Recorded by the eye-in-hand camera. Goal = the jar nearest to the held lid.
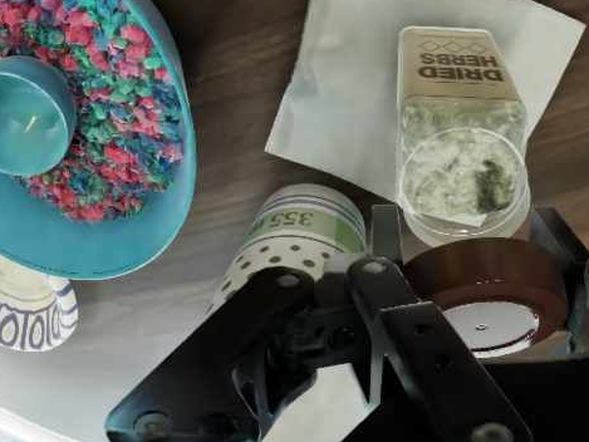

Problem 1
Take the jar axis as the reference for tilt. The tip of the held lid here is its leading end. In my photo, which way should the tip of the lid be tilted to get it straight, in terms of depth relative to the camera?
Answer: Away from the camera
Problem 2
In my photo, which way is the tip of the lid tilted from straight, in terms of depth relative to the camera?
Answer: Toward the camera
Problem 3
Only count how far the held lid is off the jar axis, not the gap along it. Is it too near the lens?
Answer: No
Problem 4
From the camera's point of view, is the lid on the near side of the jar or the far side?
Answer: The far side.
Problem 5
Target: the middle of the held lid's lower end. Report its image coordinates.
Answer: [477, 284]
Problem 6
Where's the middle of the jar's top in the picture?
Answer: [467, 204]
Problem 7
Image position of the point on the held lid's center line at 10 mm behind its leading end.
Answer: [481, 318]
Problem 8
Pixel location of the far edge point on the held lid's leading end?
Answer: [483, 321]
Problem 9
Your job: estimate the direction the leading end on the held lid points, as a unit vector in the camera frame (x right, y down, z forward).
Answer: [0.02, -0.72, 0.69]
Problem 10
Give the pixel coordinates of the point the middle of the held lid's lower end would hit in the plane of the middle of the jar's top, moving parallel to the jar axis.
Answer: [468, 223]
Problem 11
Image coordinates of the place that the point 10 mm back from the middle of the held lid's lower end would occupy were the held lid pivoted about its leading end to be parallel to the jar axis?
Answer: [481, 312]
